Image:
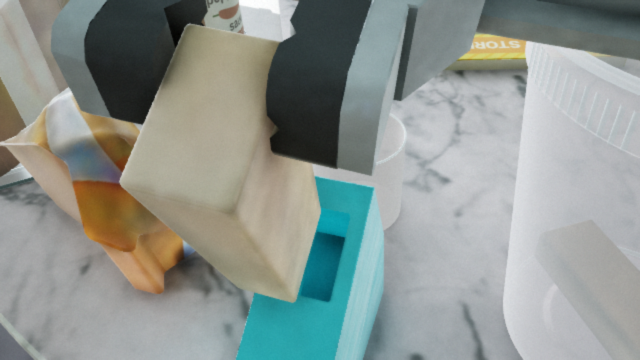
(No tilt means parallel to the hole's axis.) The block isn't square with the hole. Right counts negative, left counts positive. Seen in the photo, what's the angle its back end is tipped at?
-6°

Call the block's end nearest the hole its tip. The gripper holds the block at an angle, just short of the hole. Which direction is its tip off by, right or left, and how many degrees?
Left, 6 degrees

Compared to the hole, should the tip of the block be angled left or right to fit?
Right.

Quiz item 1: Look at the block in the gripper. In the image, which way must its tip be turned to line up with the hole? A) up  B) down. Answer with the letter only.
A

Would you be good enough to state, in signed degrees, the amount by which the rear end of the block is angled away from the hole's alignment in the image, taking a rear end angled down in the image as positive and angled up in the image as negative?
-2°

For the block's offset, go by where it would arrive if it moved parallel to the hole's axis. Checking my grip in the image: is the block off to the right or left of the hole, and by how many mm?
Left, 5 mm

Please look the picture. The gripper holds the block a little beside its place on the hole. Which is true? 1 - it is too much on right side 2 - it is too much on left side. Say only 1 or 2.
2

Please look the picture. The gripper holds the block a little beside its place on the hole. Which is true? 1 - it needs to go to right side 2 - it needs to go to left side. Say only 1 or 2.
1

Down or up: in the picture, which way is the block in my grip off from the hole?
down

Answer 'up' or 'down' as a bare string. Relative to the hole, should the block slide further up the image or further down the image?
up

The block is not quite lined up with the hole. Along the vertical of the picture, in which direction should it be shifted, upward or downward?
Upward
